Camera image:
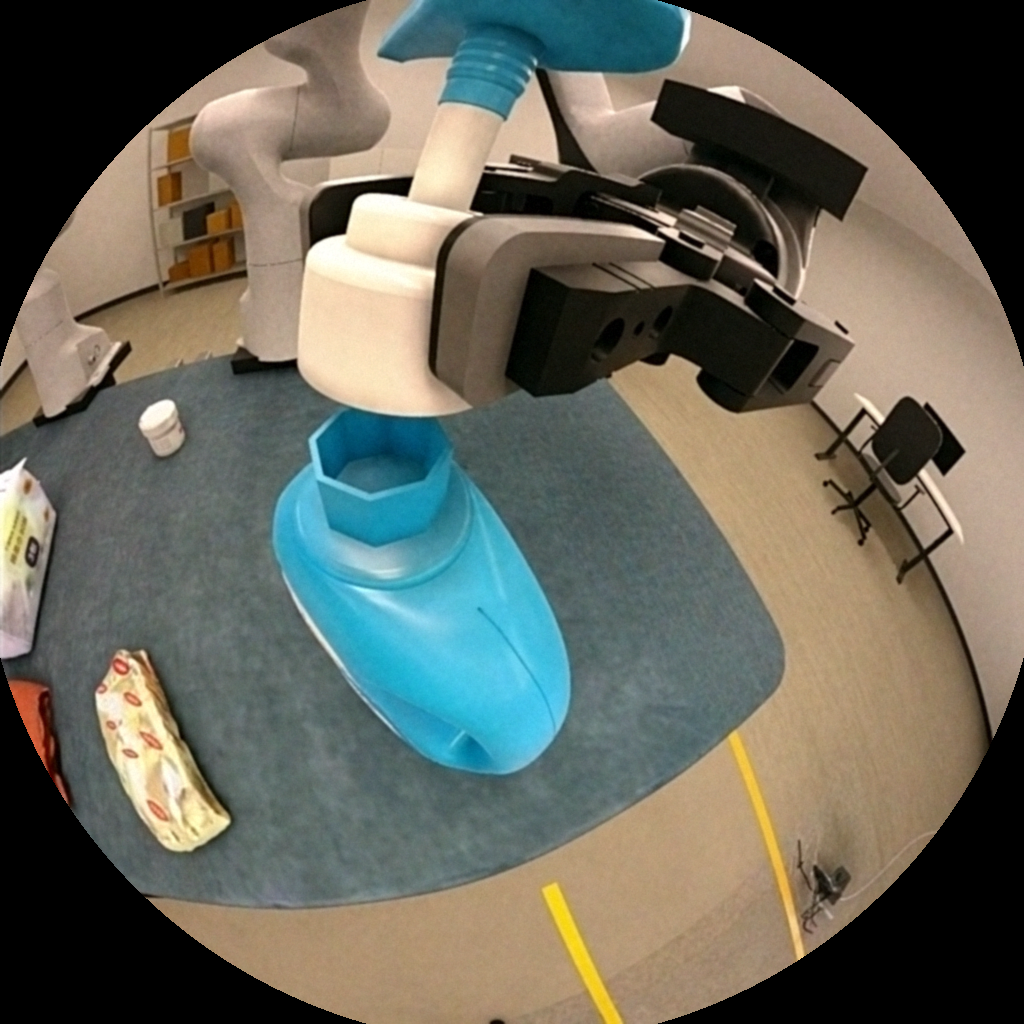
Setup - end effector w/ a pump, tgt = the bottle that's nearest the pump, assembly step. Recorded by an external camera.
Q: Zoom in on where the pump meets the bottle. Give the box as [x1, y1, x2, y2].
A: [70, 20, 650, 600]
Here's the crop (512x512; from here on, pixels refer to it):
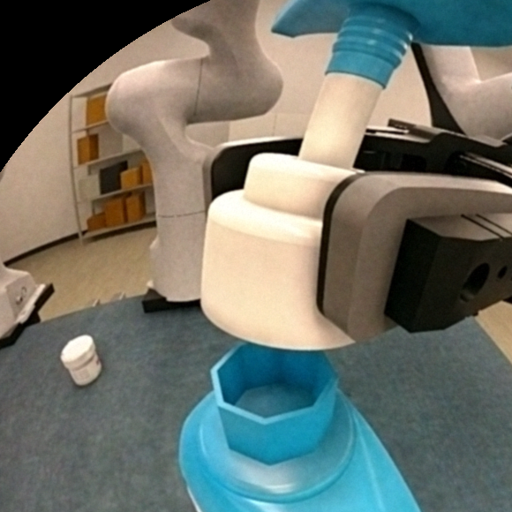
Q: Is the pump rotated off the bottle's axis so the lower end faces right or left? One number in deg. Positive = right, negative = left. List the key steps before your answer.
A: Lower end at x=290, y=298
30 mm back along its center line: x=329, y=148
If it were straight, that would be at x=307, y=145
The difference has a component of 23.0 px right
At about 6.22 px/mm, that's 23.0 / 6.22 = 3.7 mm
Its top leans asin(3.7 / 30) = 7° that way, so its lower end points left
Final answer: -7
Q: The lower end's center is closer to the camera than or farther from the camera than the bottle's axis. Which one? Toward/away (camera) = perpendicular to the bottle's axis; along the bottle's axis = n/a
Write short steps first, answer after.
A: Lower end at x=290, y=298, bottle at x=273, y=372
Gap along the axis ≈ 17.8 mm
Pushed straight on, it lands at x=288, y=364
Its miss has a component of 7.3 px farther from the camera
Scale that way ≈ 2.88 px/mm
Offset = 7.3 / 2.88 = 2.5 mm
Final answer: Farther
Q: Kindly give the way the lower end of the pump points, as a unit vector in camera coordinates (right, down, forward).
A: [-0.33, 0.64, 0.70]
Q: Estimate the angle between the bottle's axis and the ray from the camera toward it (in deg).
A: 48
